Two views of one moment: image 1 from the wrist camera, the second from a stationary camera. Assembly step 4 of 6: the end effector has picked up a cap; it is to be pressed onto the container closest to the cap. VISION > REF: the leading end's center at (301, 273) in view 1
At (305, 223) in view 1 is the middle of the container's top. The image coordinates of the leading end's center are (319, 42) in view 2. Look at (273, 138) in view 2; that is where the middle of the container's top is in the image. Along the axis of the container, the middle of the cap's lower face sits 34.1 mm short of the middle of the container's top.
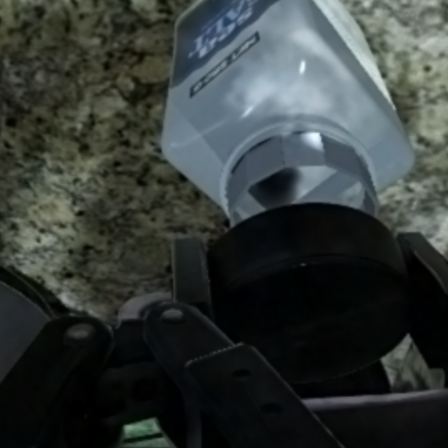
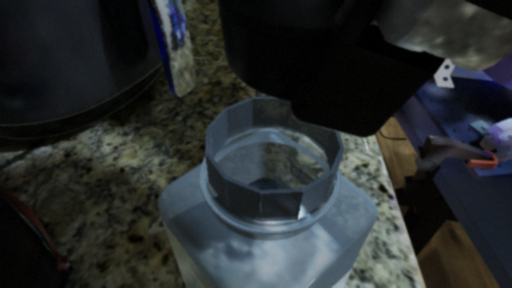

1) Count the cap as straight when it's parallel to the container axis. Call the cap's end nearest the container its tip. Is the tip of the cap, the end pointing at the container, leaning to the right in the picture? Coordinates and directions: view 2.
Yes
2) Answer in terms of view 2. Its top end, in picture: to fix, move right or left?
right
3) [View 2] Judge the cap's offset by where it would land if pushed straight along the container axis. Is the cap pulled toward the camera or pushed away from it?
pushed
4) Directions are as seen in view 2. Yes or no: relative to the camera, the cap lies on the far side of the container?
Yes
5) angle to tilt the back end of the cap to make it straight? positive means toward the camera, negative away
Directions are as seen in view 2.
-4°
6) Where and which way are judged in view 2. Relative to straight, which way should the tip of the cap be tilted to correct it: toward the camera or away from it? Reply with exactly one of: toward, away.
toward
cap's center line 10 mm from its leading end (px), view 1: (306, 303)
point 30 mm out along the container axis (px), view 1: (315, 292)
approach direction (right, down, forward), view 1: [0.01, -0.72, 0.70]
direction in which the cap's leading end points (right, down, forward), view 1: [-0.04, -0.78, 0.62]
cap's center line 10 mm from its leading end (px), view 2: (321, 9)
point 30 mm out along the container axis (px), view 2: (278, 64)
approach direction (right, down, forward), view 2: [-0.01, 0.70, 0.71]
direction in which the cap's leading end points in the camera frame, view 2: [0.09, 0.67, 0.74]
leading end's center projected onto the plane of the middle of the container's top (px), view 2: (305, 128)
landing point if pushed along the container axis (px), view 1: (290, 194)
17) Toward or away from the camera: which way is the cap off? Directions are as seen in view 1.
Toward the camera
